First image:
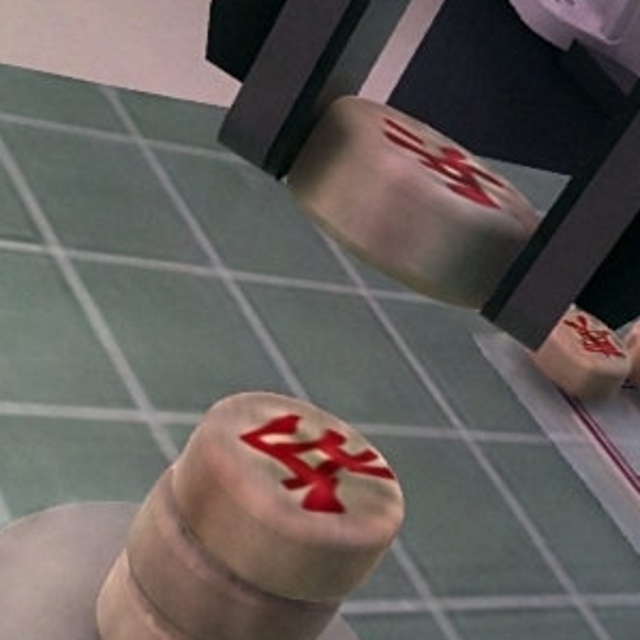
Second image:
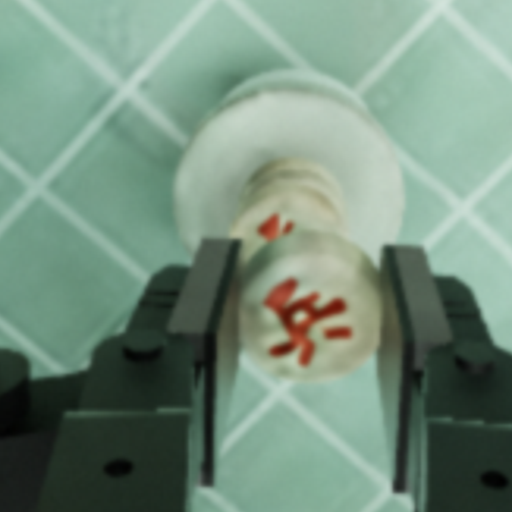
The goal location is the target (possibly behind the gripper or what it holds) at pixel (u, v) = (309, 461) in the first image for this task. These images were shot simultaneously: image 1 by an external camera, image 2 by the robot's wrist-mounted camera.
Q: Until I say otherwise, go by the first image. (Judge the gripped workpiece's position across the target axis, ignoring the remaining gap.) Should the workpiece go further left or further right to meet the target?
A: right

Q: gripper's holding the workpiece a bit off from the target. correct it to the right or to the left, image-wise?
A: to the right

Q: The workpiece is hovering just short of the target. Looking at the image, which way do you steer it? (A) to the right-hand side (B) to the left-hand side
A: A

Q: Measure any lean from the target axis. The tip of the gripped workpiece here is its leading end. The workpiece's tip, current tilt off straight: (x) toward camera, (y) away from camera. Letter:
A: x

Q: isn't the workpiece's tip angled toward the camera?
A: yes

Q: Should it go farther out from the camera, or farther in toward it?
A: Farther out from the camera, 4.7 mm.

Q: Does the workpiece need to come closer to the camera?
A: No.
